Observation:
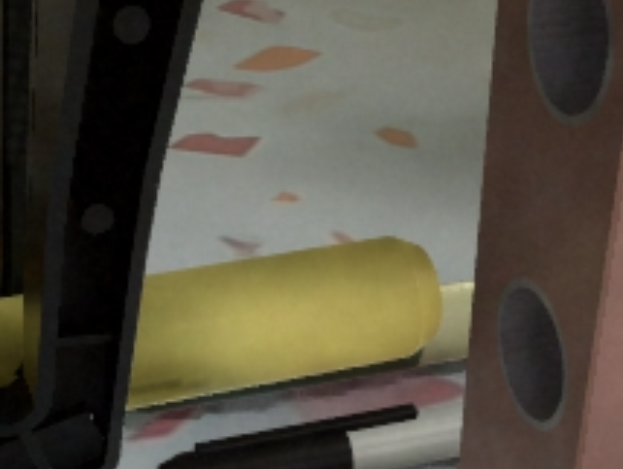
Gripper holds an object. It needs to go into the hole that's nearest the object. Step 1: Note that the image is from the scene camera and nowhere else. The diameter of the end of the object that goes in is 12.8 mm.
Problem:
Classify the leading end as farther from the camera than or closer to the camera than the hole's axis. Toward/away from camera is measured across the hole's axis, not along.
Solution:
farther

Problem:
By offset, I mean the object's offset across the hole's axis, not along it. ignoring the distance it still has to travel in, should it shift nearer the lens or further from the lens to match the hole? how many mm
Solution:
nearer the lens, 2.2 mm

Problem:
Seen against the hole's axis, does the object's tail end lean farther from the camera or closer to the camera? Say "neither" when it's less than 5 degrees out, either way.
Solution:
neither
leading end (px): [423, 292]
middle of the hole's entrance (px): [530, 354]
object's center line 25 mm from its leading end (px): [193, 332]
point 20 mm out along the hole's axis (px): [352, 387]
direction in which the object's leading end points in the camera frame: [0.95, -0.18, 0.26]
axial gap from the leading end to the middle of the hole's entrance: 9.8 mm
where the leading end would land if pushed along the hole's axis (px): [508, 277]
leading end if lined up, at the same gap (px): [444, 370]
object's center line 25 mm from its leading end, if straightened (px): [192, 331]
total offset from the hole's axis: 8.7 mm
